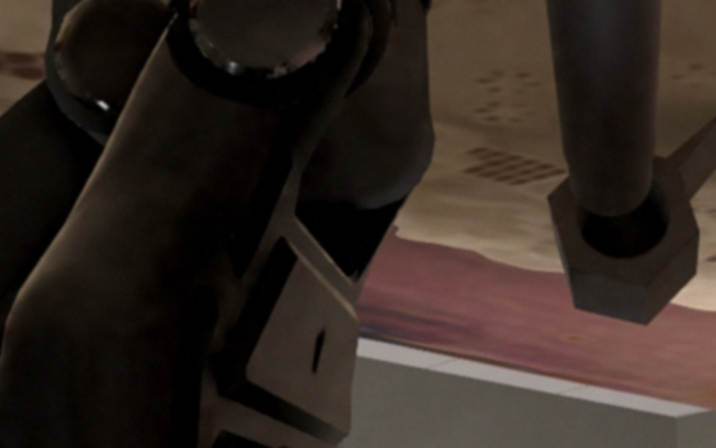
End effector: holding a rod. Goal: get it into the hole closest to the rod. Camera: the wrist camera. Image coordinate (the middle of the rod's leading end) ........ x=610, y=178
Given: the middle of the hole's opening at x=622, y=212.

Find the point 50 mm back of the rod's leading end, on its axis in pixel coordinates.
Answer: x=605, y=56
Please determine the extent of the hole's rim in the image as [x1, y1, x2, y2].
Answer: [576, 168, 669, 258]
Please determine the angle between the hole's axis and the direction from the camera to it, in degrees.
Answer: 17.9°
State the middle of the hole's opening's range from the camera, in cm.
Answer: 29.0 cm
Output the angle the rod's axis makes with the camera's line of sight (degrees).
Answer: 18.1°
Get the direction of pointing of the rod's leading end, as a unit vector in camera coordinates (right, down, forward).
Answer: [0.05, 0.38, 0.92]
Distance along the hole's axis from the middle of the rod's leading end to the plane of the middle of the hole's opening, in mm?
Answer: 26 mm
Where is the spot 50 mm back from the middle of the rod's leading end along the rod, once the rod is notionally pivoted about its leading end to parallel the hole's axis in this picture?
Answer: x=600, y=51
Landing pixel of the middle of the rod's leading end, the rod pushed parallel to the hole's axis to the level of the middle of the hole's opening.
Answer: x=614, y=227
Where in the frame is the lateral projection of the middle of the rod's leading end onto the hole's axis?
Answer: x=619, y=162
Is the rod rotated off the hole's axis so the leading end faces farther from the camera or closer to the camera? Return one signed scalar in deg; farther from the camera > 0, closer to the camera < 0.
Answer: 1.0
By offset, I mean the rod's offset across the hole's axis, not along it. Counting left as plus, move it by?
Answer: -2 mm
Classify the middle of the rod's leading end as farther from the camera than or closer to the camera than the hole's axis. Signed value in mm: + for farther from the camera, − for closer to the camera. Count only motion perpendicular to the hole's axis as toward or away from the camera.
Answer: -3
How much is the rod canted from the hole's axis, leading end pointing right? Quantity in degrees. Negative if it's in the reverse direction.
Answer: -0.7
